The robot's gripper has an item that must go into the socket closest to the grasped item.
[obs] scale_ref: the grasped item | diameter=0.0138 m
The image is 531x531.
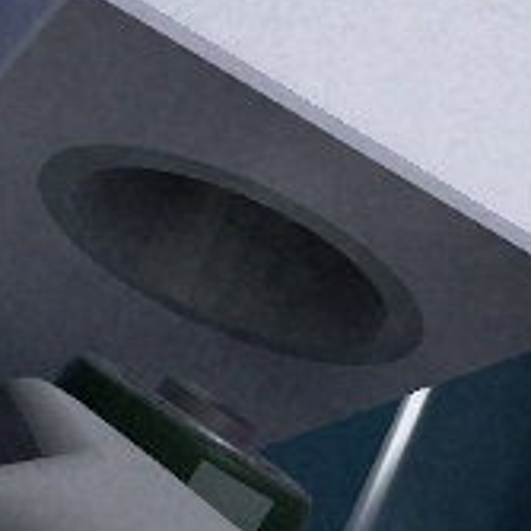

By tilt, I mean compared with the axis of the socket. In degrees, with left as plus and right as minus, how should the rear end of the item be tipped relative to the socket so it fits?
-9°
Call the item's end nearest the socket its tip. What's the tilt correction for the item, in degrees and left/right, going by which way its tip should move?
9° left
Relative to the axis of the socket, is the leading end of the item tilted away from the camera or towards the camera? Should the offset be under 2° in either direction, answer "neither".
towards
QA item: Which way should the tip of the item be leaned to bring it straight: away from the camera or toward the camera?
The tip should be leaned 20° away from the camera.
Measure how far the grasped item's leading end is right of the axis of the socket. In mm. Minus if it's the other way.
2.0
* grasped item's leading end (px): (215, 398)
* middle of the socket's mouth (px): (229, 262)
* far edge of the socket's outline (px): (207, 315)
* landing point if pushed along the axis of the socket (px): (266, 281)
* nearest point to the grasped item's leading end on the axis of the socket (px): (177, 379)
